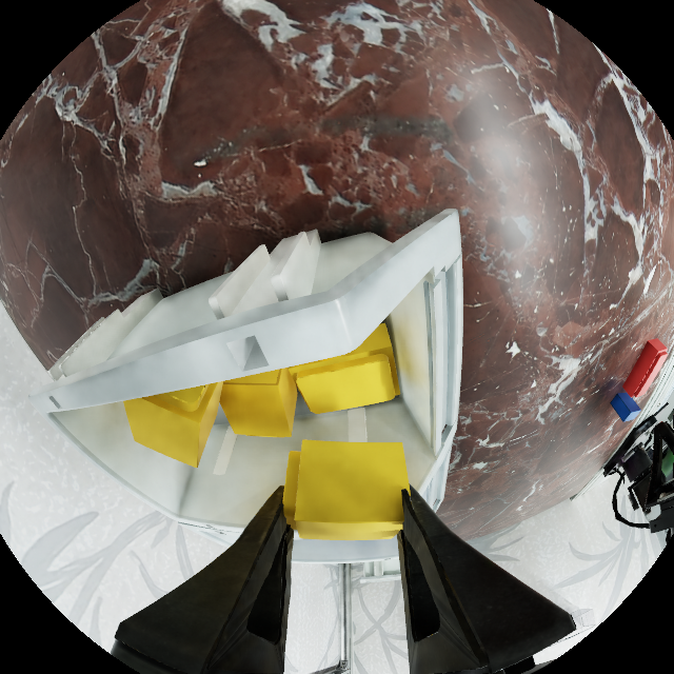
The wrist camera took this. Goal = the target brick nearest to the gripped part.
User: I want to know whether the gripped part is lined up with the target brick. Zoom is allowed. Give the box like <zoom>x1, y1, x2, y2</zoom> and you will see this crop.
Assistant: <zoom>250, 310, 500, 560</zoom>
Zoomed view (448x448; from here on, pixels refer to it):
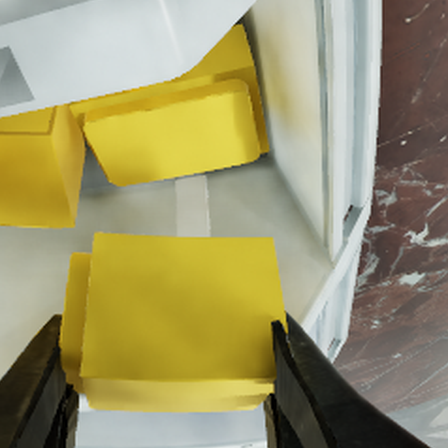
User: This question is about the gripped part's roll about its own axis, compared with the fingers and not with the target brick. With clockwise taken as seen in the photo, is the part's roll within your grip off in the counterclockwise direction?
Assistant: No
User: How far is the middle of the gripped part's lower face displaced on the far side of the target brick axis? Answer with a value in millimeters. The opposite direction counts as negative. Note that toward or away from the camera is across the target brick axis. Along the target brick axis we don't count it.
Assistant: 13
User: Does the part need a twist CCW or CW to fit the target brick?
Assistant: It needs a 20° twist CCW.
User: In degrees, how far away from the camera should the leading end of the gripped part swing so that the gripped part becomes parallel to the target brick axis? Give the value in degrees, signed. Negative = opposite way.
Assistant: 1
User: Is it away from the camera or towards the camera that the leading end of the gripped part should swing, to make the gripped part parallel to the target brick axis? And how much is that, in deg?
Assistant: 1 degree away
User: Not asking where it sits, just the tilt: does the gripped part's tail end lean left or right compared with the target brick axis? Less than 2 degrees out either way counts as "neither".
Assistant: neither
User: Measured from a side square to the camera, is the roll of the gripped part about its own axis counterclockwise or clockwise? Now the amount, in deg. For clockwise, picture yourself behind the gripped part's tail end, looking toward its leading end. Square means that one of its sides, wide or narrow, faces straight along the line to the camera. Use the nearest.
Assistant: 6 degrees clockwise
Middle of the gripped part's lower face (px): (177, 270)
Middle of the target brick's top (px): (174, 144)
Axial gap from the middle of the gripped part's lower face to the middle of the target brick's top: 30 mm
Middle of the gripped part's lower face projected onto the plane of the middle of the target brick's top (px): (174, 176)
